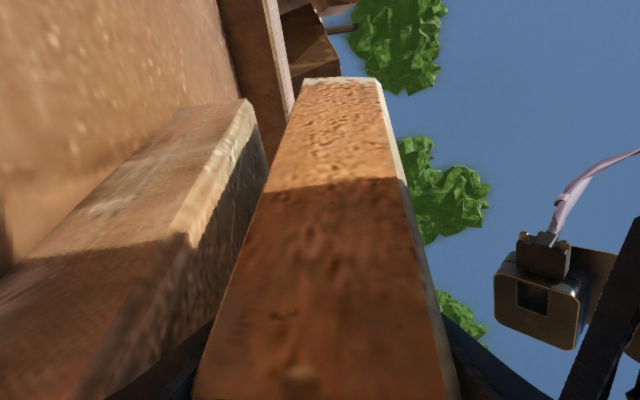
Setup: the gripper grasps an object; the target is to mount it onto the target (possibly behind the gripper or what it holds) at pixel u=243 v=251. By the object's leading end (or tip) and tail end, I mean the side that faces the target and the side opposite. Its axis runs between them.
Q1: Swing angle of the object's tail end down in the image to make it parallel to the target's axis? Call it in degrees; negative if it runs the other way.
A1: -7
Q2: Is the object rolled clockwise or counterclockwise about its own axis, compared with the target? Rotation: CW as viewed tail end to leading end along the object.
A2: counterclockwise
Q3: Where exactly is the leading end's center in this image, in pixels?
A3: (288, 233)
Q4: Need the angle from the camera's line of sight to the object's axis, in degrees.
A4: 80
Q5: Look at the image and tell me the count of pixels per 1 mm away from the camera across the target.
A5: 0.6
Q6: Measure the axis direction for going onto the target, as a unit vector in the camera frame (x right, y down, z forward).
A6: [-0.99, 0.12, 0.07]
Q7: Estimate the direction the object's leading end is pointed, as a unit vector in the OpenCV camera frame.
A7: [-1.00, -0.01, 0.08]
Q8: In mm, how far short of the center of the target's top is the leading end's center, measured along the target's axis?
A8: 23.4 mm
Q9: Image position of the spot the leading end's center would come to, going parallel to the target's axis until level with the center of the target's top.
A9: (243, 238)
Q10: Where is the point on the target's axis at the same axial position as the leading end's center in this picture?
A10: (289, 246)
